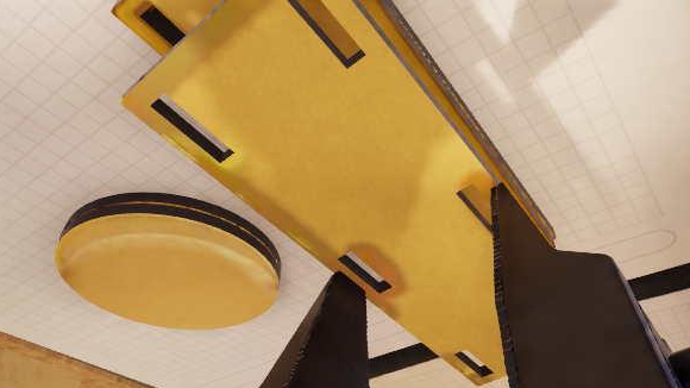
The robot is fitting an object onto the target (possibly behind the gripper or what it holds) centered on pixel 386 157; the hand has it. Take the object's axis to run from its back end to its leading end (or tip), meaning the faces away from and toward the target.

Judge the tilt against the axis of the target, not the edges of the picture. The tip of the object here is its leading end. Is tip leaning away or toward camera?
away
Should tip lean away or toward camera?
toward
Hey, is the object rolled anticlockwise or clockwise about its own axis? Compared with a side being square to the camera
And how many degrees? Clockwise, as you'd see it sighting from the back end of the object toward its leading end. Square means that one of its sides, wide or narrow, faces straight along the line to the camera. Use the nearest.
anticlockwise, 30°
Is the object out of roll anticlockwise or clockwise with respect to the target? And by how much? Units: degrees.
anticlockwise, 3°
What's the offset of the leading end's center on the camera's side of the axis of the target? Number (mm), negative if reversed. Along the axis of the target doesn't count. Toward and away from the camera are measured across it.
-4
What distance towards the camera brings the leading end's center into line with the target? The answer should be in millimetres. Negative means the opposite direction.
4
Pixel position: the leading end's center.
[420, 232]
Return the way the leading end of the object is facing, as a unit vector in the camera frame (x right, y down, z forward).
[-0.02, -0.67, 0.74]
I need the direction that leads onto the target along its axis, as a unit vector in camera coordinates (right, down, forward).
[-0.02, -0.77, 0.64]
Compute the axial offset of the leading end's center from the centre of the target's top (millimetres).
16 mm
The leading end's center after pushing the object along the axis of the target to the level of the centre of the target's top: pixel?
[414, 170]
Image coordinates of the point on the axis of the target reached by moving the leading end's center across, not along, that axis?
[389, 220]
